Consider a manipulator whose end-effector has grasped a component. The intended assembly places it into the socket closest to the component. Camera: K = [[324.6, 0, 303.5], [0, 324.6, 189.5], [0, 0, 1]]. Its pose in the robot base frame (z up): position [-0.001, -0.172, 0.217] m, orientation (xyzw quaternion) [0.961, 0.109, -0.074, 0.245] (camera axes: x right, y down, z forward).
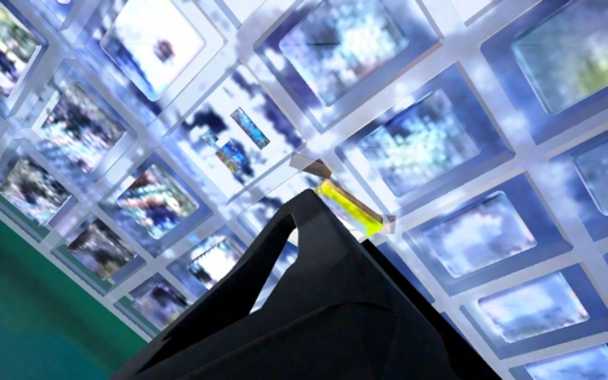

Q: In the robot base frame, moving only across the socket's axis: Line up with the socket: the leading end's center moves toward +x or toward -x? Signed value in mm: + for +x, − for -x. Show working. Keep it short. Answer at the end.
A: Move to the right ≈ -8.9 mm, along [1.00, -0.06, 0.00]
Move away from the viewer ≈ 8.3 mm, along [-0.06, -1.00, 0.00]
x: -8.9 × 1.0 + 8.3 × -0.06 = -9.4 mm
=> -9.4
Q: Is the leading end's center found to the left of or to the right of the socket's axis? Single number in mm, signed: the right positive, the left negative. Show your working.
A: Leading end at (328, 220), socket at (303, 223)
Gap along the axis ≈ 5.3 mm
Pushed straight in, it lands at (329, 213)
Its miss has a component of 22.6 px to the right
Scale that way ≈ 2.54 px/mm
Offset = 22.6 / 2.54 = 8.9 mm
=> 8.9
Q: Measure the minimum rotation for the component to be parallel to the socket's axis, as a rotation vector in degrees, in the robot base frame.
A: [-11, -2, 0]
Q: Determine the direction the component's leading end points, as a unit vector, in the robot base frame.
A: [-0.03, 0.20, -0.98]
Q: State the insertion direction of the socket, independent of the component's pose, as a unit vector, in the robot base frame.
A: [0.00, 0.00, -1.00]
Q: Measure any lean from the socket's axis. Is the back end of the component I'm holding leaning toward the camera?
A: No.
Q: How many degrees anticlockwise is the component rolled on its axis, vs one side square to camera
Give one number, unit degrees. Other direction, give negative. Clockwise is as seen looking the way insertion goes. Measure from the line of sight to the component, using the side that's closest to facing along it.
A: -30
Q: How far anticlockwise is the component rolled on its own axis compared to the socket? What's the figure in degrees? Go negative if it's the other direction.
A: 12
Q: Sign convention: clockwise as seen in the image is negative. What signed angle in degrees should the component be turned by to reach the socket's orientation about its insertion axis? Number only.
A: -12
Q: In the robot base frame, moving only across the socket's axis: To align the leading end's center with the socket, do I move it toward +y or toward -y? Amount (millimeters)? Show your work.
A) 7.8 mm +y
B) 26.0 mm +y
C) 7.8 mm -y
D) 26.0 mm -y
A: Move to the right ≈ -8.9 mm, along [1.00, -0.06, 0.00]
Move away from the viewer ≈ 8.3 mm, along [-0.06, -1.00, 0.00]
y: -8.9 × -0.06 + 8.3 × -1.0 = -7.8 mm
=> C
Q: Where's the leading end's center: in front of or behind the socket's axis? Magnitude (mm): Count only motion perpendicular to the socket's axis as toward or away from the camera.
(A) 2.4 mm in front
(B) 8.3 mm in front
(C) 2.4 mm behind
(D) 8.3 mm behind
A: B
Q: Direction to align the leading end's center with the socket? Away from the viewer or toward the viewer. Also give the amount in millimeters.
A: 8.3 mm away
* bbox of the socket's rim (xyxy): [234, 157, 378, 276]
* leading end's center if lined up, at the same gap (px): (300, 230)
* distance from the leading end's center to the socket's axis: 12.2 mm
